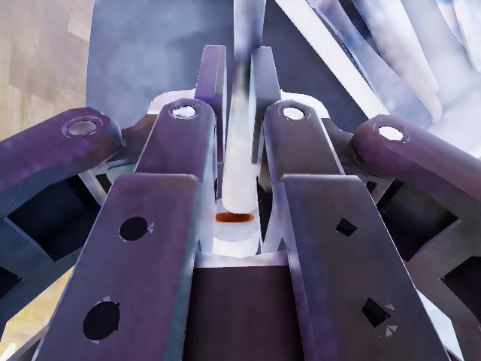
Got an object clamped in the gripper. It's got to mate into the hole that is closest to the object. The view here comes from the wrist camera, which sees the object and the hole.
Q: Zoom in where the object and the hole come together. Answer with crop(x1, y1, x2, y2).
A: crop(150, 120, 330, 300)
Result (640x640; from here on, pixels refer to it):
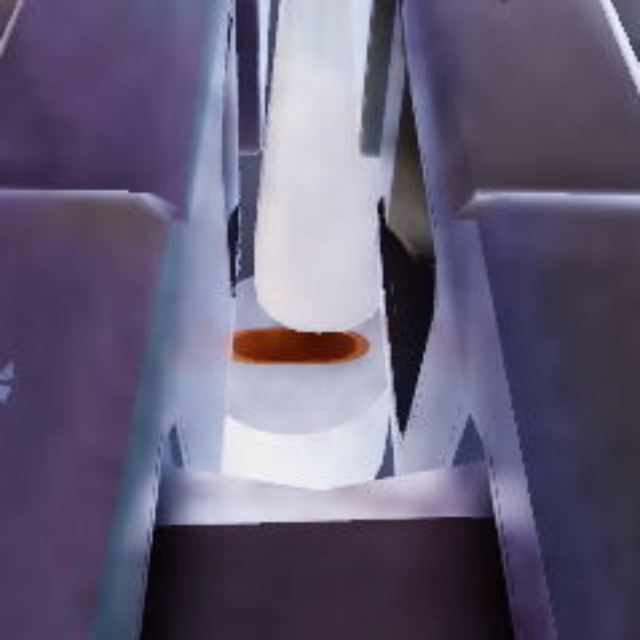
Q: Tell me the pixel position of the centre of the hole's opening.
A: (294, 345)
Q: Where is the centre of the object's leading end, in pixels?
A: (320, 328)
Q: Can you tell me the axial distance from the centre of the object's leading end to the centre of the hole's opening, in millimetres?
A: 11.6 mm
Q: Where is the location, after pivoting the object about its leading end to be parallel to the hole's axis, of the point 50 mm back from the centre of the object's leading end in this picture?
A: (330, 83)
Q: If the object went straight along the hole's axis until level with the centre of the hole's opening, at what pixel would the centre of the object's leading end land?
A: (318, 369)
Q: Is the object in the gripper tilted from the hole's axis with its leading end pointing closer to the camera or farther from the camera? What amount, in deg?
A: Farther, 0.2 degrees
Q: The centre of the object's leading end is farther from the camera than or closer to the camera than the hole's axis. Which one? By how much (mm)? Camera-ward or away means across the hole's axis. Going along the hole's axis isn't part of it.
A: Closer, 5.0 mm
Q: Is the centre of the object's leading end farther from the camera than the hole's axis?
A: No
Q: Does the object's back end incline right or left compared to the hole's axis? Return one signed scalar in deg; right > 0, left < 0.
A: +0.2
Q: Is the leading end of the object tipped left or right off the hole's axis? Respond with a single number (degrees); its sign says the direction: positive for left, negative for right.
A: +0.2
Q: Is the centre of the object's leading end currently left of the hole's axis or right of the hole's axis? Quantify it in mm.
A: Right, 4.4 mm
